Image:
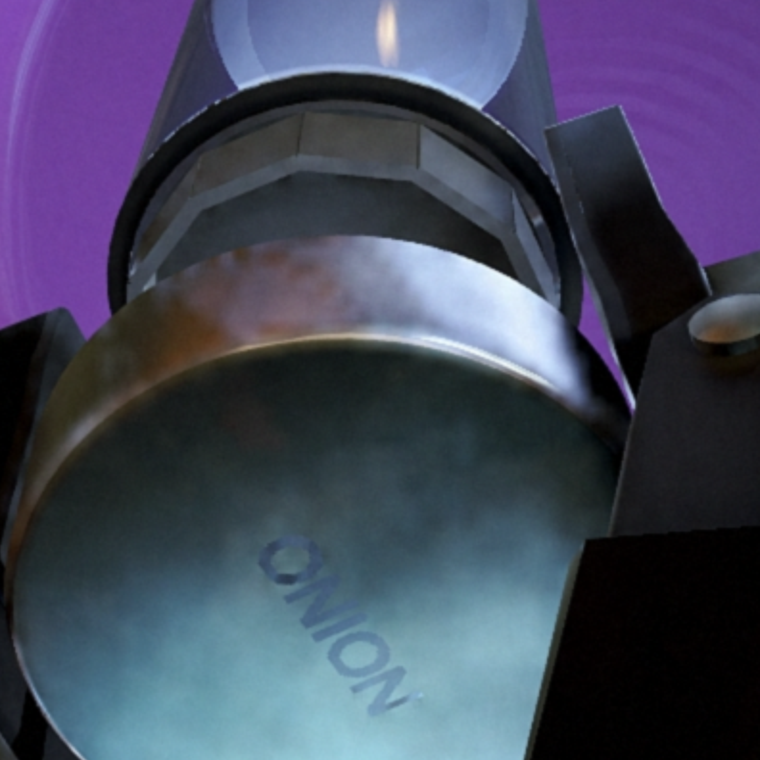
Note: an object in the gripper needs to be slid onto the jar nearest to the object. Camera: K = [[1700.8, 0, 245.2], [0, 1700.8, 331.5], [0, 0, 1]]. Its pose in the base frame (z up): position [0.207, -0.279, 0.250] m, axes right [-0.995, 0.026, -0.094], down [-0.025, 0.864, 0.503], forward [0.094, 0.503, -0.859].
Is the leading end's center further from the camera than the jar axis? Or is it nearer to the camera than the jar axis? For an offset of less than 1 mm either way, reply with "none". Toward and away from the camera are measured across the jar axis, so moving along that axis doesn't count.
nearer

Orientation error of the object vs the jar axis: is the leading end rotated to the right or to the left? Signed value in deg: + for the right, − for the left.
-4

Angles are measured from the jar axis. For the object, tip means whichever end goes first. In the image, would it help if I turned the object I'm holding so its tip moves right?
Yes

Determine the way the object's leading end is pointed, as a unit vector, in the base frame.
[0.07, 0.01, -1.00]

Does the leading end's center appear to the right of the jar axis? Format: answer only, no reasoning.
yes

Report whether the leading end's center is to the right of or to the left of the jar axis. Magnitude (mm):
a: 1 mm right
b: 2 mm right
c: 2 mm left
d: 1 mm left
a

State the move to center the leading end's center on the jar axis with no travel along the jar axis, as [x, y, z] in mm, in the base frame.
[1.1, 3.5, 0.0]

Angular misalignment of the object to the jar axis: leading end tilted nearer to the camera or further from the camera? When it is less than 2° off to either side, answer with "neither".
neither

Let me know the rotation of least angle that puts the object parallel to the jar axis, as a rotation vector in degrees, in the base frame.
[-1, 4, 0]

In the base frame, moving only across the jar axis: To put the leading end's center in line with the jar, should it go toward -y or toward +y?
+y

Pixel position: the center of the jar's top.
x=336, y=353

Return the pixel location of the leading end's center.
x=334, y=507

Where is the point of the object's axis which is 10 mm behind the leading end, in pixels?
x=337, y=596

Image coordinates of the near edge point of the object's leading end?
x=358, y=233

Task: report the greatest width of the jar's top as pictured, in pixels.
434

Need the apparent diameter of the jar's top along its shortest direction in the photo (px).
370

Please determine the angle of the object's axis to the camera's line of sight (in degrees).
36

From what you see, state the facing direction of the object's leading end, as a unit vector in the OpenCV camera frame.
[0.02, -0.49, 0.87]

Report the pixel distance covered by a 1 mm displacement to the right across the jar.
11.7

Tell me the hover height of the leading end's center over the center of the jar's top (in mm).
27

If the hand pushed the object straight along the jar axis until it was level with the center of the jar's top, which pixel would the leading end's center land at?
x=349, y=318

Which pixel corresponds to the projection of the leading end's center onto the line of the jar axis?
x=318, y=547

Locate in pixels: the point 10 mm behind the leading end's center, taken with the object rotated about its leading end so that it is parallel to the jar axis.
x=326, y=597
